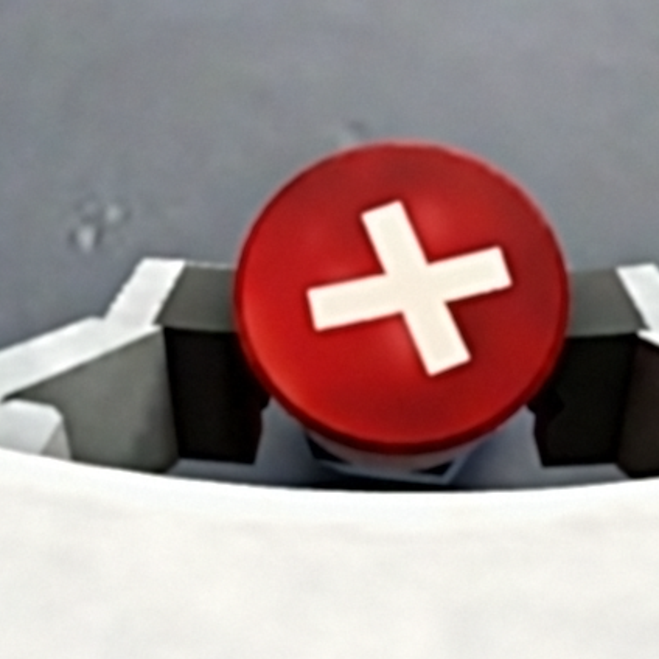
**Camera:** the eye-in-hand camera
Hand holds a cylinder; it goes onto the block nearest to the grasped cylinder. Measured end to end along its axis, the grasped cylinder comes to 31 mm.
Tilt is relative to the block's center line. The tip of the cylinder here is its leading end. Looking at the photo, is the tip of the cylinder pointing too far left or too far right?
It's pointing too far left.
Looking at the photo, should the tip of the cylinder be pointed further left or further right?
It should be pointed further right.
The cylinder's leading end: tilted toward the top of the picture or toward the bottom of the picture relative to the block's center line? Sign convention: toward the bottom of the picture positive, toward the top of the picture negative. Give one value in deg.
0
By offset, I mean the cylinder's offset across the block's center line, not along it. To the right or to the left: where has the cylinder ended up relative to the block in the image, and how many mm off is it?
To the right, 1.1 mm
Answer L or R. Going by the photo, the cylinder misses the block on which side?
R
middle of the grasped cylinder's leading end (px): [398, 353]
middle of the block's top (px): [392, 363]
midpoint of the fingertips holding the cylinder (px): [398, 318]
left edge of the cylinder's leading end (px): [274, 349]
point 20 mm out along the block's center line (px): [379, 329]
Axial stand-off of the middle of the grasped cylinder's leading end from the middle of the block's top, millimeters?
Can't tell exactly from nearly end-on: roughly 1 to 13 mm. A look from the side would help.
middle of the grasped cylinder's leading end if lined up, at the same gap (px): [389, 354]
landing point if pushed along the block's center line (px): [401, 362]
